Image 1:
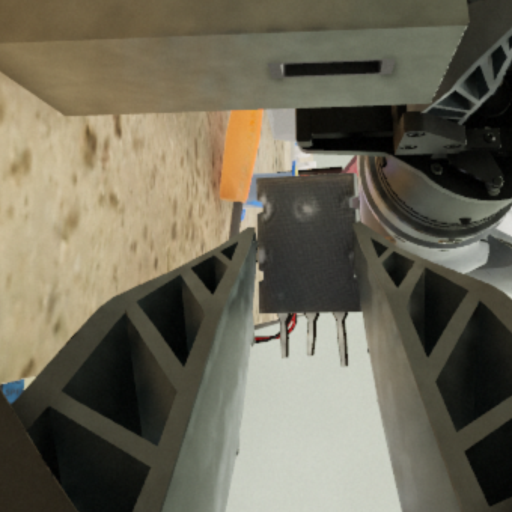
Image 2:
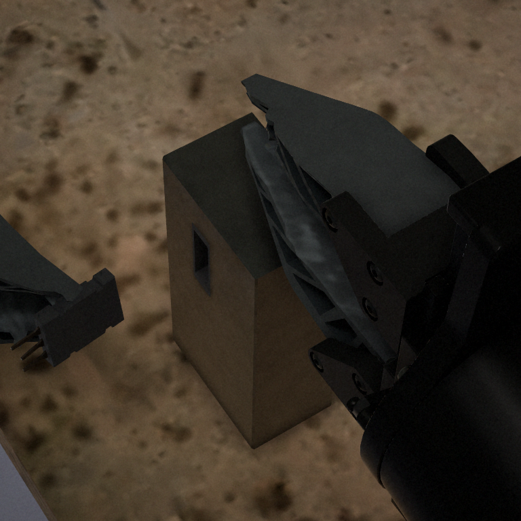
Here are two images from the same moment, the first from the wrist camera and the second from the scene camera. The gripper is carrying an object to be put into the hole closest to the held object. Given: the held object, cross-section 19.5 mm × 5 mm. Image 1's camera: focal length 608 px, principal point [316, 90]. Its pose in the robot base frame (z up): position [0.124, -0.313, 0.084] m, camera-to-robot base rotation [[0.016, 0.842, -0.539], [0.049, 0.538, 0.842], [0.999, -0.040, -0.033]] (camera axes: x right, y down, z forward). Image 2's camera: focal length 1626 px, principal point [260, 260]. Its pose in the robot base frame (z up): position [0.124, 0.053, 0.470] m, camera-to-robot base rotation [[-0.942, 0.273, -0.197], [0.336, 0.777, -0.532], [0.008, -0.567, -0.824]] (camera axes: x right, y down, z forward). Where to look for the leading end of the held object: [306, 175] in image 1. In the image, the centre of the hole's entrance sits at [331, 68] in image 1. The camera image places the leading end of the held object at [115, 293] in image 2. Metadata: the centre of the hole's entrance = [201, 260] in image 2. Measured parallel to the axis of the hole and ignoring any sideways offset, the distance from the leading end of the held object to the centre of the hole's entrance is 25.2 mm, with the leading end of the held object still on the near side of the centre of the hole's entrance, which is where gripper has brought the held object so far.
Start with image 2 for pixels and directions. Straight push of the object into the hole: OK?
Not yet. Tilt the object's back end 6° up in the image and 4° farther from the camera, pivoting on its leading end. Twist it 9° clockwise, as seen from its back end. Shift the object 2.9 mm down in the image and 8.3 mm closer to the camera. Then slide it straight in.
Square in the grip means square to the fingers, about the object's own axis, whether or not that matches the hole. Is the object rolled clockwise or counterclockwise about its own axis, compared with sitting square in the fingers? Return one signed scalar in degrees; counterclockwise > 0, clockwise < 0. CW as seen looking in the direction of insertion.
12
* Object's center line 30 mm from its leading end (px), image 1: [312, 336]
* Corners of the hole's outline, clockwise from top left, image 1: [280, 64], [382, 60], [380, 73], [283, 76]
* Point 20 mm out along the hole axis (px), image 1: [334, 156]
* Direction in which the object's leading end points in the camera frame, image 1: [-0.04, -0.98, 0.20]
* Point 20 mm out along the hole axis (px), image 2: [141, 291]
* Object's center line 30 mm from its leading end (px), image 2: [30, 350]
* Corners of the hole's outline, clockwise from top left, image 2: [193, 229], [207, 247], [208, 290], [195, 272]
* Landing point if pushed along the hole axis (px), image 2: [189, 255]
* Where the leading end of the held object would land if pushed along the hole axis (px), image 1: [304, 58]
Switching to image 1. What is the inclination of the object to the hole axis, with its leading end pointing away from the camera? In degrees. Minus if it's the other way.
-8
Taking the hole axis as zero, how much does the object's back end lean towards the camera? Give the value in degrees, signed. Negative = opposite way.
-8
